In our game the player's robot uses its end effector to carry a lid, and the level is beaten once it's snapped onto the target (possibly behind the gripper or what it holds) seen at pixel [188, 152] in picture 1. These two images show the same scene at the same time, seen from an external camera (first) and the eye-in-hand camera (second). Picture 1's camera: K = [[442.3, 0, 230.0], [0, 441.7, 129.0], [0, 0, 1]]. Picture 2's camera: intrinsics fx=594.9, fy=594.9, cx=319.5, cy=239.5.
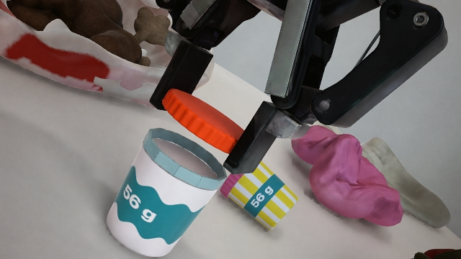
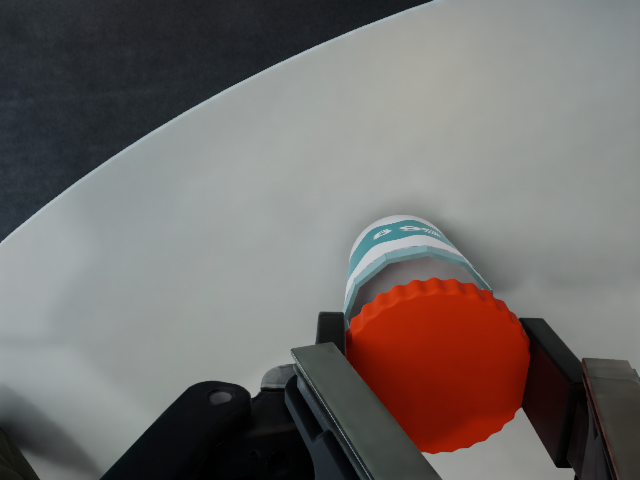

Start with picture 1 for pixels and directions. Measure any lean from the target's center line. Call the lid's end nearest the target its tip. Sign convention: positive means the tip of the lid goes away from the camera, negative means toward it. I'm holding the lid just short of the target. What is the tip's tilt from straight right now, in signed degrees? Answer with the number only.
-3
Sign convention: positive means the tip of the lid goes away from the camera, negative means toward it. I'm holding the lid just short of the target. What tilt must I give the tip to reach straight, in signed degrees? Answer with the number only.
3
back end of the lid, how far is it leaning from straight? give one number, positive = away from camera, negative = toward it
+3°
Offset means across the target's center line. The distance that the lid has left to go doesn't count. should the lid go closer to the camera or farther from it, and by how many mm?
closer to the camera, 4.2 mm
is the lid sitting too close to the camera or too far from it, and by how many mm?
too far from the camera, 4.2 mm
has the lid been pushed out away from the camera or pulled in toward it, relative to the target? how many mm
pushed out away from the camera, 4.2 mm
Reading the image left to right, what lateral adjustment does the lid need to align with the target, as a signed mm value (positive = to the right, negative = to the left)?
-0.8 mm
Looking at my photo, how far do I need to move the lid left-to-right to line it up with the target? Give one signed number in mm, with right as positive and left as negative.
-0.8 mm
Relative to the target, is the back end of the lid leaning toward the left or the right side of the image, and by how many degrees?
Toward the right side, 2 degrees
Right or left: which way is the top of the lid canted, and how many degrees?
Right, 2 degrees
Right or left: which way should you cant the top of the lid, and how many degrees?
Left, 2 degrees
